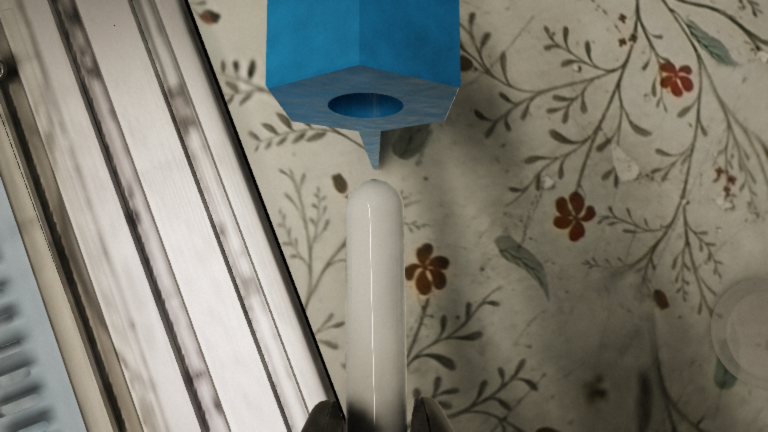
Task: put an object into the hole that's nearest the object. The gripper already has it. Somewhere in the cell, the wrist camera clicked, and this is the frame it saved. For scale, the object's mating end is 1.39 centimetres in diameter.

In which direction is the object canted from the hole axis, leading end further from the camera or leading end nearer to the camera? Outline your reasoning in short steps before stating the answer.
Leading end at (374, 178)
50 mm back along its center line: (376, 393)
If it were straight, that would be at (374, 405)
The difference has a component of 9.9 px further from the camera
At about 1.49 px/mm, that's 9.9 / 1.49 = 6.6 mm
Its rear end leans asin(6.6 / 50) = 8° that way, so its leading end points nearer to the camera
So: nearer

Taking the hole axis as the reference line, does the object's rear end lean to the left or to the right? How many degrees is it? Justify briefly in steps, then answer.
Leading end at (374, 178)
50 mm back along its center line: (376, 393)
If it were straight, that would be at (374, 405)
The difference has a component of 1.9 px to the right
At about 4.42 px/mm, that's 1.9 / 4.42 = 0.4 mm
Its rear end leans asin(0.4 / 50) = 0° that way
So: 0°

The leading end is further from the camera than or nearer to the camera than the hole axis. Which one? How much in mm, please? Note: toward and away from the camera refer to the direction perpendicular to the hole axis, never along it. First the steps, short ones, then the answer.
Leading end at (374, 178), hole at (365, 106)
Gap along the axis ≈ 16.3 mm
Pushed straight in, it lands at (374, 108)
Its miss has a component of 2.4 px further from the camera
Scale that way ≈ 1.44 px/mm
Offset = 2.4 / 1.44 = 1.7 mm
So: further, 1.7 mm

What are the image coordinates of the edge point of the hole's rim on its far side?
(366, 117)

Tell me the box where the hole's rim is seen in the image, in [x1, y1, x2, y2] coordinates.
[327, 92, 403, 117]

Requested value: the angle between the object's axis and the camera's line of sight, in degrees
88°

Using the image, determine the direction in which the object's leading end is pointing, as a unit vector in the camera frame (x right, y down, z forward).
[-0.01, -1.00, -0.05]

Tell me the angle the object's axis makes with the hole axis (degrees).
8°
